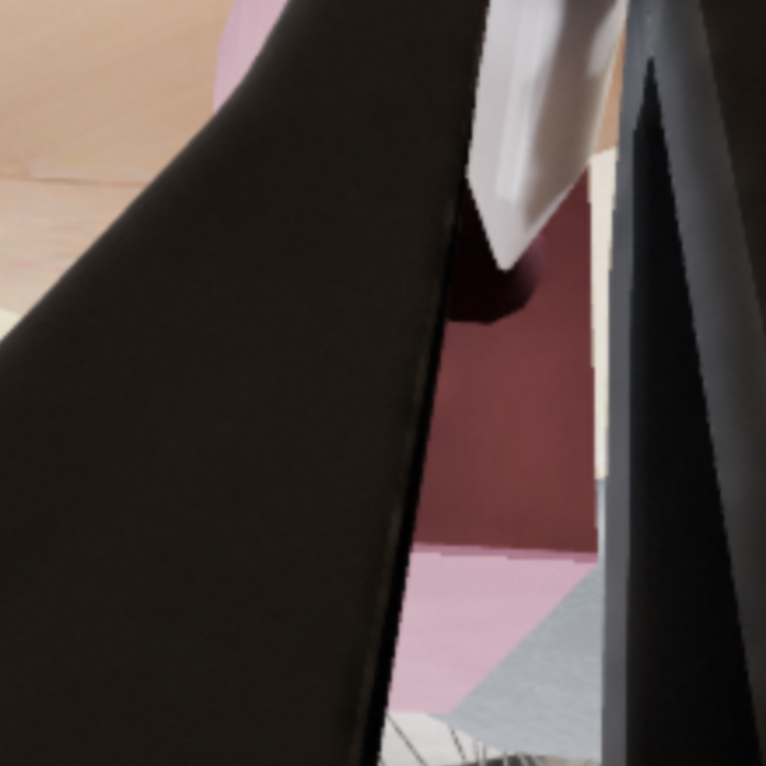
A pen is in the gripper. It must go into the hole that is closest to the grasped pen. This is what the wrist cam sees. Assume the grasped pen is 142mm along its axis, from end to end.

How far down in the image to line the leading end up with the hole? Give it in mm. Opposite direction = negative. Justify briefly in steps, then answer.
Leading end at [505, 262], hole at [471, 250]
Gap along the axis ≈ 15.1 mm
Pushed straight in, it lands at [447, 349]
Its miss has a component of 101.1 px down in the image
Scale that way ≈ 14.1 px/mm
Offset = 101.1 / 14.1 = 7.2 mm
Answer: -7.2
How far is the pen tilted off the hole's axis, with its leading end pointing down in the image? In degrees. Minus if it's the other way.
4
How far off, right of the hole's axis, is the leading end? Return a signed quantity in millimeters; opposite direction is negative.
-1.3
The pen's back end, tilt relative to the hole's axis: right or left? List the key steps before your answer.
Leading end at [505, 262]
20 mm back along its center line: [532, 99]
If it were straight, that would be at [597, 125]
The difference has a component of 63.7 px left
At about 17.48 px/mm, that's 63.7 / 17.48 = 3.6 mm
Its back end leans asin(3.6 / 20) = 10° that way, so its leading end points right
Answer: Left
